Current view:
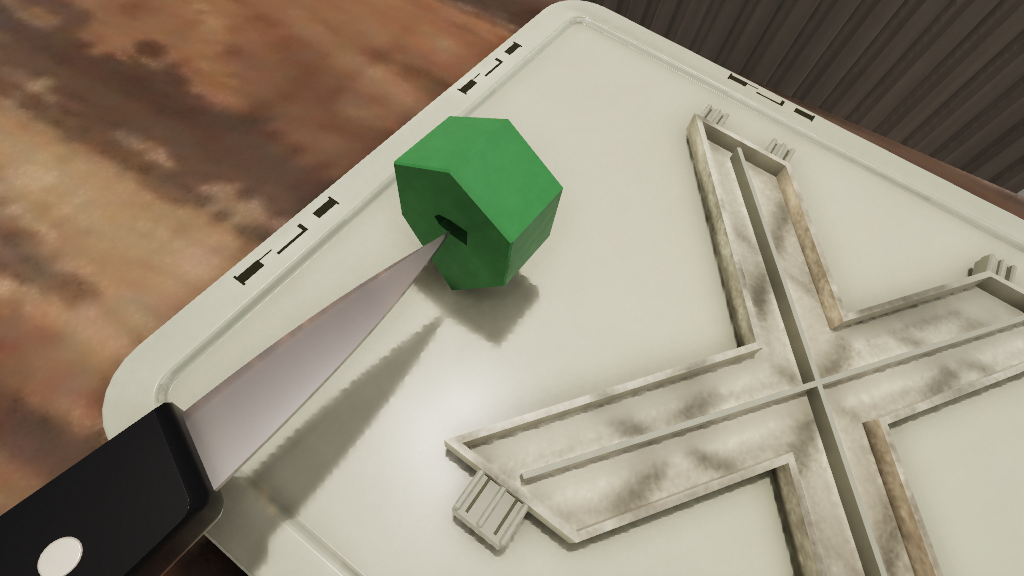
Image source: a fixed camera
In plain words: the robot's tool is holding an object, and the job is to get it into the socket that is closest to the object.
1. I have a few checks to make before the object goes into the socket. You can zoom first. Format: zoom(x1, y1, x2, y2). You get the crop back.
zoom(350, 160, 500, 310)
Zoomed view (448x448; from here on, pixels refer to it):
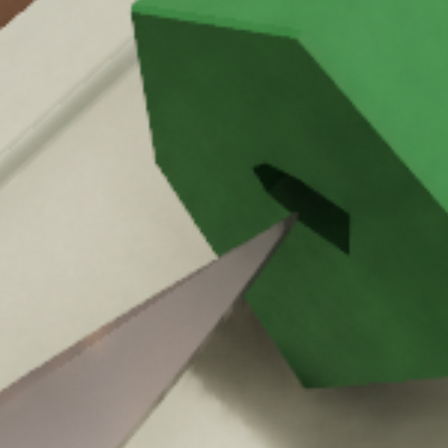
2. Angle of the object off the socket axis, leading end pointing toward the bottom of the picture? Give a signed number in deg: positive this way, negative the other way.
3
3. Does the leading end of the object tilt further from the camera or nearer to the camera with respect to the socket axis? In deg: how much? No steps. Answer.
3° further
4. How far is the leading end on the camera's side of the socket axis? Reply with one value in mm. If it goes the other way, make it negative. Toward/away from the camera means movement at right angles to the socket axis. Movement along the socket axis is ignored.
-0.8
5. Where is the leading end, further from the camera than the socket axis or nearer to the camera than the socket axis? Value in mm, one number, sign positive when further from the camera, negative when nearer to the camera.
0.8
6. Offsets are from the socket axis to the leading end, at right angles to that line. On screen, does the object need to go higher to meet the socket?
Yes
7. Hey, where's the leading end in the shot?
[296, 216]
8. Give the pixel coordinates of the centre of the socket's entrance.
[300, 201]
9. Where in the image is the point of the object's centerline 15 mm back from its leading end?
[168, 325]
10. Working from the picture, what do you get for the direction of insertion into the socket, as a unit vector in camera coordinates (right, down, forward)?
[0.59, -0.68, 0.43]
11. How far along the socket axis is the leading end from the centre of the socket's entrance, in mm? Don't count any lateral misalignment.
0.9 mm
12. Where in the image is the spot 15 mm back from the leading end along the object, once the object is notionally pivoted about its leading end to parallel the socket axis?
[173, 335]
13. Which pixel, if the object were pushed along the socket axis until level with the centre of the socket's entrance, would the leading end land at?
[302, 209]
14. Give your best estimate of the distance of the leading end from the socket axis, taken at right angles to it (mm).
1.0
